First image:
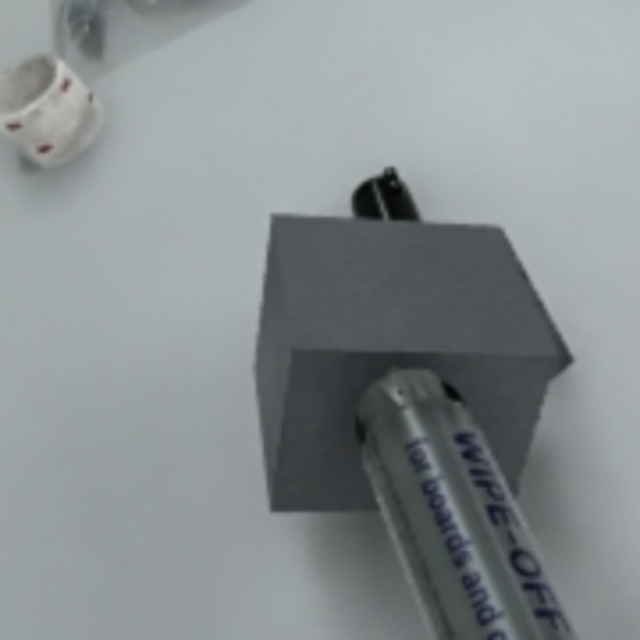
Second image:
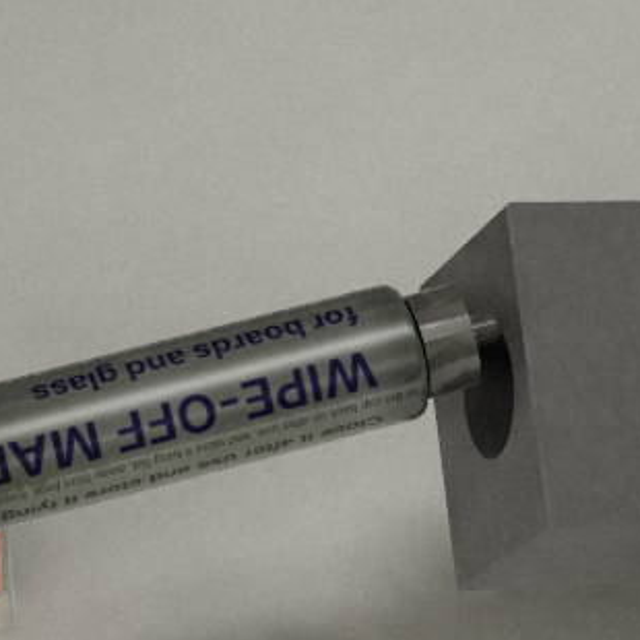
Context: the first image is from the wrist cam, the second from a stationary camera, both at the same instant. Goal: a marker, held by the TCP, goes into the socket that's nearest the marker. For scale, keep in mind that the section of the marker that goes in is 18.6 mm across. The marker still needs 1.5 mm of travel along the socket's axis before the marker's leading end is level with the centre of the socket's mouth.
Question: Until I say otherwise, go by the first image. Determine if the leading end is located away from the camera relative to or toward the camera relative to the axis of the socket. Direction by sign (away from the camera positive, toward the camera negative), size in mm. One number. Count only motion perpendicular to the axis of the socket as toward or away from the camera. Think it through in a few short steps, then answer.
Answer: The first image: leading end at (389, 372), socket at (410, 420)
The second image: leading end at (501, 323), socket at (488, 389)
Let g be the gap along the axis, d the offset away from the first image's camera, and s the offset to the right in the first image
s ≈ -1.4 mm
In the first image it looks -8.6 mm out along the axis: 0.67 g + 0.74 d = -8.6
In the second image it looks -2.1 mm out along the axis: 0.93 g + 0.29 d - 0.21 s = -2.1
Solving: g = 1.5 mm, d = -12.9 mm
Answer: -12.9
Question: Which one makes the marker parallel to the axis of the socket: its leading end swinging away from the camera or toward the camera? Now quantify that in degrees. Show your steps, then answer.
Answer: Leading end at (389, 372)
30 mm back along its center line: (453, 518)
If it were straight, that would be at (422, 500)
The difference has a component of 29.2 px away from the camera
At about 4.8 px/mm, that's 29.2 / 4.8 = 6.1 mm
Its tail end leans asin(6.1 / 30) = 12° that way, so its leading end points toward the camera
Answer: away, 12 degrees
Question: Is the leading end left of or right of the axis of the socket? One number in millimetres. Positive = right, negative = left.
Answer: -1.4
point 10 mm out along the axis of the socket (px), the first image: (421, 460)
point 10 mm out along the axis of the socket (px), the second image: (419, 391)
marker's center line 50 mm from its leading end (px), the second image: (144, 416)
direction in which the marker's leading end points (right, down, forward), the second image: [0.94, -0.25, 0.23]
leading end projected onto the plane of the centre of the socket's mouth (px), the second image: (512, 323)
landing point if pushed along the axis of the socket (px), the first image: (387, 366)
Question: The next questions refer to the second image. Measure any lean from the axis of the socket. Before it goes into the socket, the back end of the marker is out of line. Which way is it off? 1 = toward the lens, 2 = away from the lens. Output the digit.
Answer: 2
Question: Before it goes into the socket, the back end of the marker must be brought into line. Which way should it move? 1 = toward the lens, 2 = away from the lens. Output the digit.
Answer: 1
